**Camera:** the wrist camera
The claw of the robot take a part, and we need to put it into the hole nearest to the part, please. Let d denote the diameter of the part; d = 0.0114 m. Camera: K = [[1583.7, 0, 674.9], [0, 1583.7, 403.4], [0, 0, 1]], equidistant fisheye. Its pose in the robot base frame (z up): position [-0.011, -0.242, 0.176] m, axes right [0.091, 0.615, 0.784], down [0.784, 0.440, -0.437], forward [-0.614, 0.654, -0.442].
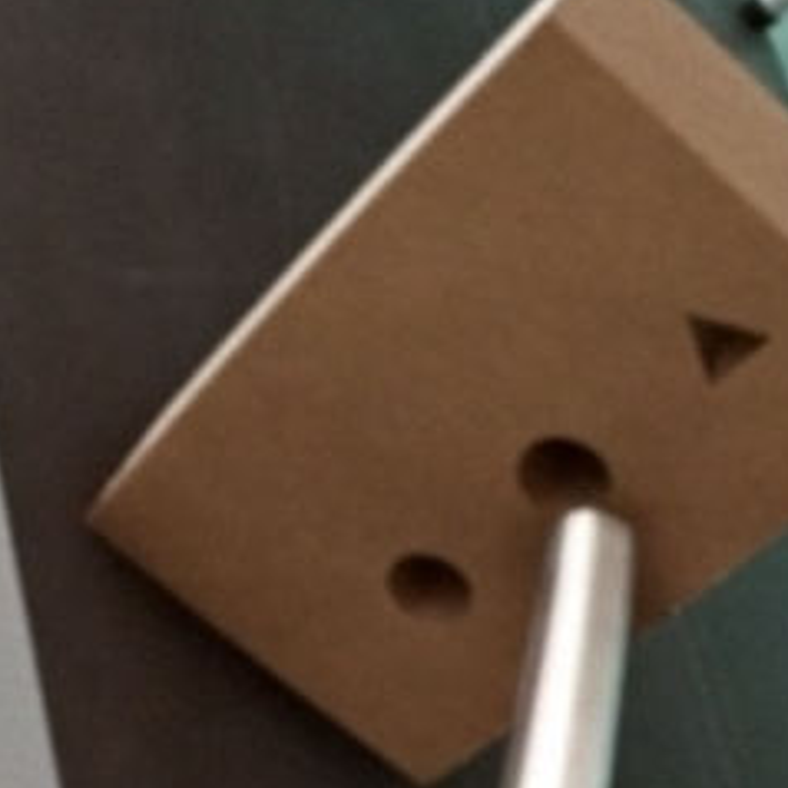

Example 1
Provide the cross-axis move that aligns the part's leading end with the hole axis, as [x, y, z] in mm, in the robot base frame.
[-3.6, -8.0, 1.3]
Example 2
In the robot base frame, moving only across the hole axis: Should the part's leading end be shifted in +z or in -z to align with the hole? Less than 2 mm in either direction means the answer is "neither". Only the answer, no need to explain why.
neither
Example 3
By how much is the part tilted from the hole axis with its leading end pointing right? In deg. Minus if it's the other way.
-7
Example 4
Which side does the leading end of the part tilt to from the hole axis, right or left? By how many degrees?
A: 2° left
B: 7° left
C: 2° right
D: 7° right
B
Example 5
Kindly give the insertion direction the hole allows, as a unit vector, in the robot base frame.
[-0.91, 0.41, 0.00]
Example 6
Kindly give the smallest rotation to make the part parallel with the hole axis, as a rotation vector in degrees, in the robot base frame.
[1, 3, -6]
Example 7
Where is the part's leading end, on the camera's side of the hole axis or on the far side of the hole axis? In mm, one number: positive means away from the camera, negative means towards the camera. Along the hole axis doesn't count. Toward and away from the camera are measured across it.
6
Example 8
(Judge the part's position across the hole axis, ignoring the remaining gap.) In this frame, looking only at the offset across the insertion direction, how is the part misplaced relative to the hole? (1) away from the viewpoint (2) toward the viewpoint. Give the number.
1
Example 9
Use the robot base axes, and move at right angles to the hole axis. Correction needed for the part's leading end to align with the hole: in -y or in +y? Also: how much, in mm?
-y, 8 mm
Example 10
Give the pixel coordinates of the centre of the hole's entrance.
[564, 477]
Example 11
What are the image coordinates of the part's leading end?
[592, 545]
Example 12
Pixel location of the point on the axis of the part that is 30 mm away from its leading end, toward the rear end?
[566, 712]
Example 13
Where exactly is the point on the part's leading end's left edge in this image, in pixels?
[550, 533]
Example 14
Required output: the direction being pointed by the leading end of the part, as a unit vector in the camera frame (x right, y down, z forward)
[0.06, -0.58, 0.81]
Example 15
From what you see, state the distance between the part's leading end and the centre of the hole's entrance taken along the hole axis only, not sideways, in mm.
4 mm
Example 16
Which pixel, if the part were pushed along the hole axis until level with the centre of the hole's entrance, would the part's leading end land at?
[598, 529]
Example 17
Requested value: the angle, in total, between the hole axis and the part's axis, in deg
7°
